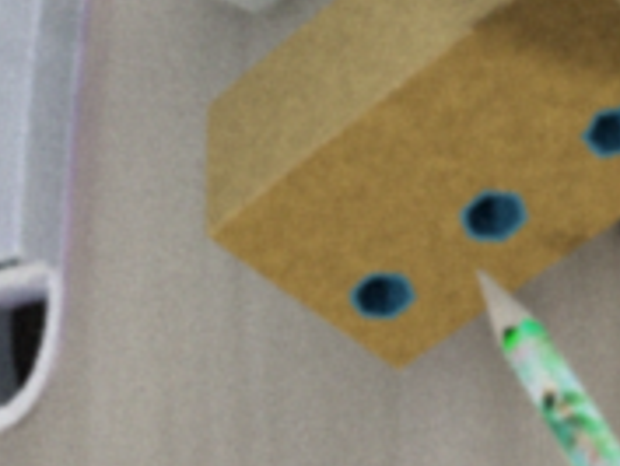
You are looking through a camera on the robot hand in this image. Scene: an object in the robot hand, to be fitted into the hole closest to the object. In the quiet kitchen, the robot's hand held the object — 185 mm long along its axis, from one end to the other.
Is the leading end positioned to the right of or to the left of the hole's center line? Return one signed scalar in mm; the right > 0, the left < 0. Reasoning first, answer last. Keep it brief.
Leading end at (480, 271), hole at (493, 216)
Gap along the axis ≈ 14.4 mm
Pushed straight in, it lands at (466, 212)
Its miss has a component of 25.8 px to the left
Scale that way ≈ 5.94 px/mm
Offset = 25.8 / 5.94 = 4.3 mm
=> -4.3

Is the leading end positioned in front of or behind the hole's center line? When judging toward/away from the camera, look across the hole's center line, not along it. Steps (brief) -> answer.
Leading end at (480, 271), hole at (493, 216)
Gap along the axis ≈ 14.4 mm
Pushed straight in, it lands at (466, 212)
Its miss has a component of 10.7 px toward the viewer
Scale that way ≈ 4.43 px/mm
Offset = 10.7 / 4.43 = 2.4 mm
=> In front

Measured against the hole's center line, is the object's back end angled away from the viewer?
No
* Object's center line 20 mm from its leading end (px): (525, 345)
